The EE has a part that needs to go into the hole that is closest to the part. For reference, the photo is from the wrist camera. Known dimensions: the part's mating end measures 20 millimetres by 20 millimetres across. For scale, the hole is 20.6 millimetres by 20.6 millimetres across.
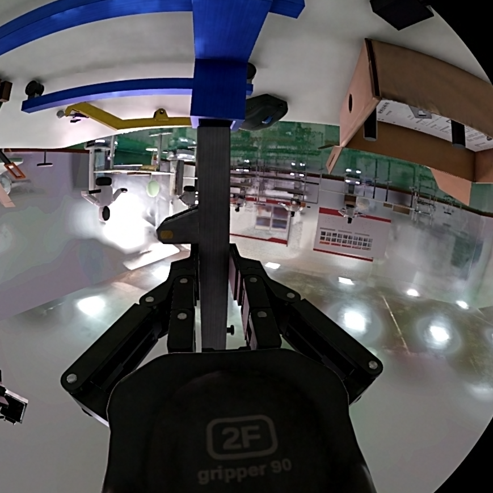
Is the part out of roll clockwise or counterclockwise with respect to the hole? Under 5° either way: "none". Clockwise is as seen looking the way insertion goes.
none

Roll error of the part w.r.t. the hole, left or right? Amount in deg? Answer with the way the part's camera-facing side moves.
0°

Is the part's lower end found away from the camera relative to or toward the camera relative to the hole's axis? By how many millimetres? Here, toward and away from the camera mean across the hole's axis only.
Can't tell exactly from this view: somewhere between 5.0 mm toward and 7.0 mm away. I'd look again from closer, or from another side.

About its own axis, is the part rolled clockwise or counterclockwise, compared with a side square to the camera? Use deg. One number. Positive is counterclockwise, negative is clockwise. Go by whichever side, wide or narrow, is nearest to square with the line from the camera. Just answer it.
-3

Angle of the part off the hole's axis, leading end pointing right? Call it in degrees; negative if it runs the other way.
-4

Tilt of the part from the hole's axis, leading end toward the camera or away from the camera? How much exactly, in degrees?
3° toward

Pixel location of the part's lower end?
(213, 128)

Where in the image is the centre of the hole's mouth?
(216, 123)

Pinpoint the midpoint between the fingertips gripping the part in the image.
(213, 255)

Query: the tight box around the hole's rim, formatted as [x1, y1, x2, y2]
[199, 118, 234, 129]

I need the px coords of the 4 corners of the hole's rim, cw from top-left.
(199, 118), (234, 121), (230, 129), (199, 126)

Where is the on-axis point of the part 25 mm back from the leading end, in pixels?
(213, 166)

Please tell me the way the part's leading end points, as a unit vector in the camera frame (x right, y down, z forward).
[0.00, -0.95, -0.33]

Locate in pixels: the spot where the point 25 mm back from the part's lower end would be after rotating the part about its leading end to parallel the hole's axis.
(210, 166)

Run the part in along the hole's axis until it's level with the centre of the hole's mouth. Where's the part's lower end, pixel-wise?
(213, 123)
